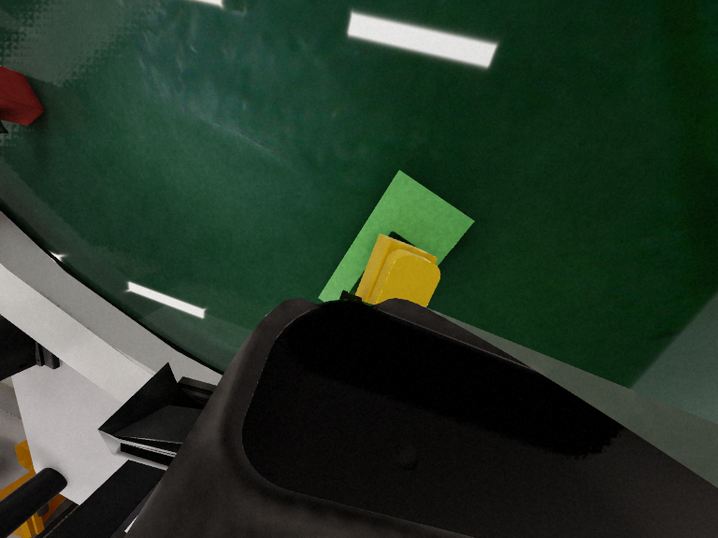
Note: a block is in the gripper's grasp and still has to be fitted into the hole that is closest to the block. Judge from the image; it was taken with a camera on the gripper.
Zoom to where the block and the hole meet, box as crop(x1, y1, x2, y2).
crop(320, 150, 480, 310)
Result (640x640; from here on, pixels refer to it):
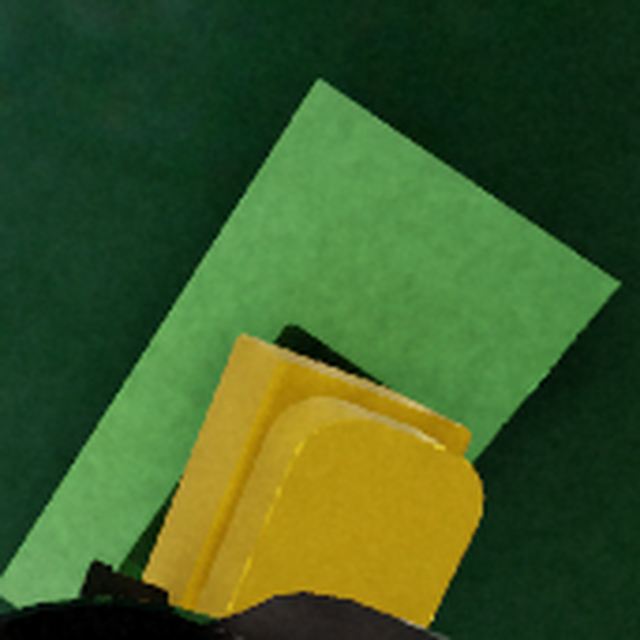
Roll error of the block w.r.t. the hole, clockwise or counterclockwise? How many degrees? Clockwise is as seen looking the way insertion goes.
Counterclockwise, 12 deg
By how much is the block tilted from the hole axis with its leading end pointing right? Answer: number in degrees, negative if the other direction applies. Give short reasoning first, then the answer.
Leading end at x=252, y=513
30 mm back along its center line: x=283, y=570
If it were straight, that would be at x=239, y=571
The difference has a component of 43.6 px right
At about 6.27 px/mm, that's 43.6 / 6.27 = 7.0 mm
Its back end leans asin(7.0 / 30) = 13° that way, so its leading end points left
=> -13
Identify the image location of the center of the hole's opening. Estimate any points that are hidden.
x=265, y=509
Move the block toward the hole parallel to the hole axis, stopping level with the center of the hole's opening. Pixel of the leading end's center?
x=255, y=501
